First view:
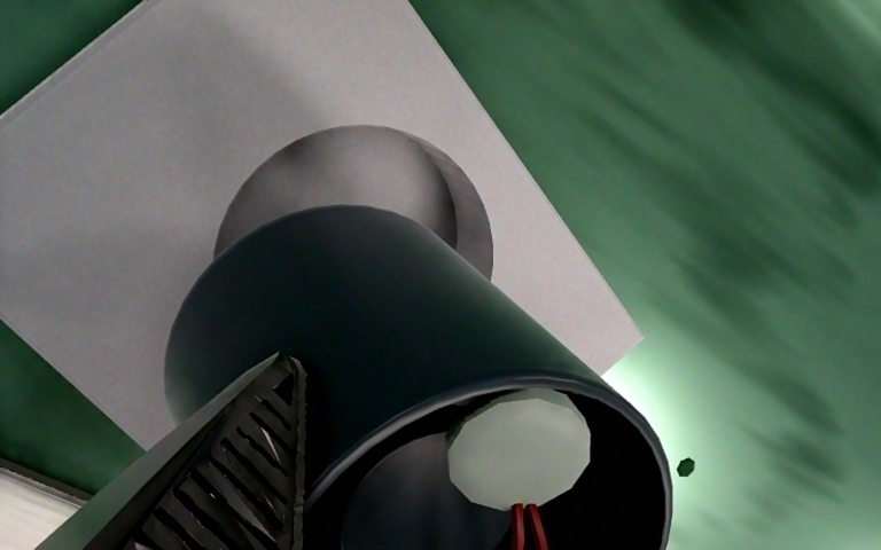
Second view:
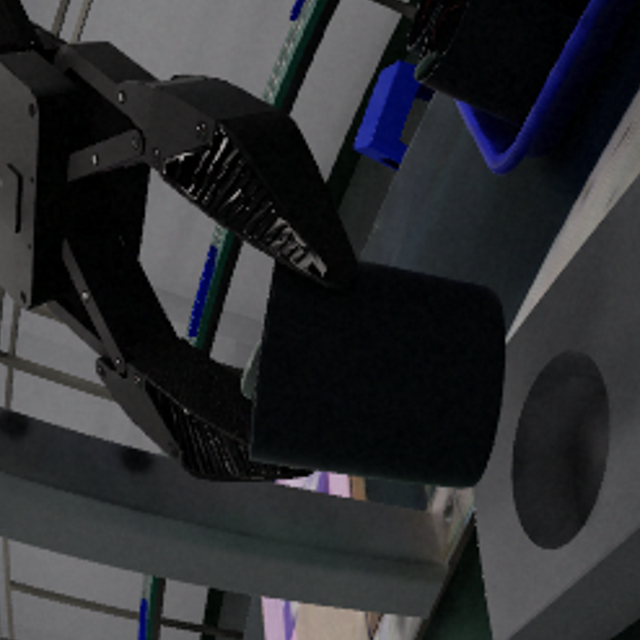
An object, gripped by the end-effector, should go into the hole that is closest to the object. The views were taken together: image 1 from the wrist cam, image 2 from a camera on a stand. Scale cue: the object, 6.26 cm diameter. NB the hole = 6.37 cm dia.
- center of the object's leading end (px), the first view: [326, 352]
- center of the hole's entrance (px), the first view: [359, 269]
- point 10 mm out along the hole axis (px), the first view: [371, 281]
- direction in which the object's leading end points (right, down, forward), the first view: [-0.40, -0.38, 0.84]
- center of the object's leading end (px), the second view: [478, 388]
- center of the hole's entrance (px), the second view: [555, 448]
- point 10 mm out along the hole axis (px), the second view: [528, 443]
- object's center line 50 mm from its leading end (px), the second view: [321, 361]
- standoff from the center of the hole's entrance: 26 mm
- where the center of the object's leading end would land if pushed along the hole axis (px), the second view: [550, 405]
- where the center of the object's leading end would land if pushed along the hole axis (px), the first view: [301, 312]
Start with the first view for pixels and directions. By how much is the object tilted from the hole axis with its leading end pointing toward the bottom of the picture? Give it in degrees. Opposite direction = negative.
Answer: -8
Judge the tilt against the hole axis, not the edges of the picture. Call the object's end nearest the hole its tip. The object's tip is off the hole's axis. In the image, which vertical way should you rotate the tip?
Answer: Down
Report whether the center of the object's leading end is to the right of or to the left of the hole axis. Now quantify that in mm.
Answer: left, 13 mm
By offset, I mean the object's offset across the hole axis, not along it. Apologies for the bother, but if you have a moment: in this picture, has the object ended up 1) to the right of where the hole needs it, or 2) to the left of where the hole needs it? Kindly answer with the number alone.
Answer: 2
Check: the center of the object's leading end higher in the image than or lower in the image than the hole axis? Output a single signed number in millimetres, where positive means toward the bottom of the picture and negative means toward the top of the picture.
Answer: 9
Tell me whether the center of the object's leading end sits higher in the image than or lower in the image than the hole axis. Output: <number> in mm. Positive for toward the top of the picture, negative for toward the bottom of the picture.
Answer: -9
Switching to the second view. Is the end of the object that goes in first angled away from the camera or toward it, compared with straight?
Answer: toward
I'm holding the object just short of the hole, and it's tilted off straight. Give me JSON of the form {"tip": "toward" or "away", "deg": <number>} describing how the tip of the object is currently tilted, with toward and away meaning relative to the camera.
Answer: {"tip": "toward", "deg": 8}
